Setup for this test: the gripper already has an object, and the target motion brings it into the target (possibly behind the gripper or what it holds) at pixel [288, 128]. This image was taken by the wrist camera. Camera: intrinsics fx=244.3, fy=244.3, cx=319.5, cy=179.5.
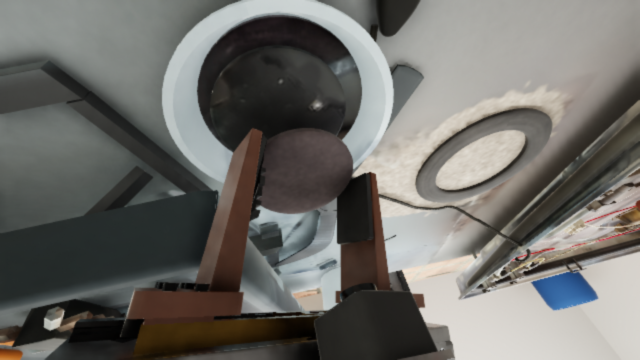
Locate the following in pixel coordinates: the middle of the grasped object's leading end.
(300, 173)

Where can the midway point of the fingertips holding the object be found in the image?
(309, 165)

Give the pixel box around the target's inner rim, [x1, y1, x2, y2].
[172, 12, 385, 190]

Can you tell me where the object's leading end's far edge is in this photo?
(306, 207)

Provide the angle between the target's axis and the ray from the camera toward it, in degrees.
38.5

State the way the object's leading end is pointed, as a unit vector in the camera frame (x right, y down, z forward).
[-0.25, -0.67, 0.70]

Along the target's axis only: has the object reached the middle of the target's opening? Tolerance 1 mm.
No

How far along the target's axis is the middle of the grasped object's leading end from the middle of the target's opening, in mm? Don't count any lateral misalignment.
14 mm

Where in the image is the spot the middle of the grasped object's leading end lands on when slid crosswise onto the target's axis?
(291, 147)

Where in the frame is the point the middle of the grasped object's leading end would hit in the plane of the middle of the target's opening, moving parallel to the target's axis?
(297, 155)

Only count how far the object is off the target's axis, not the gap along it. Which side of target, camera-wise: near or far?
Far.

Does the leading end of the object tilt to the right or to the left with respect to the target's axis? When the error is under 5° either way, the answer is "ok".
ok

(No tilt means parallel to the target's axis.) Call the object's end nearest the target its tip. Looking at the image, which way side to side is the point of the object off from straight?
Left

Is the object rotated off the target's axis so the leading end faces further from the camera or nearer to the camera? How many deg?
7.0° further

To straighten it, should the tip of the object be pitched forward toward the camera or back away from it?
The tip should be pitched forward toward the camera.
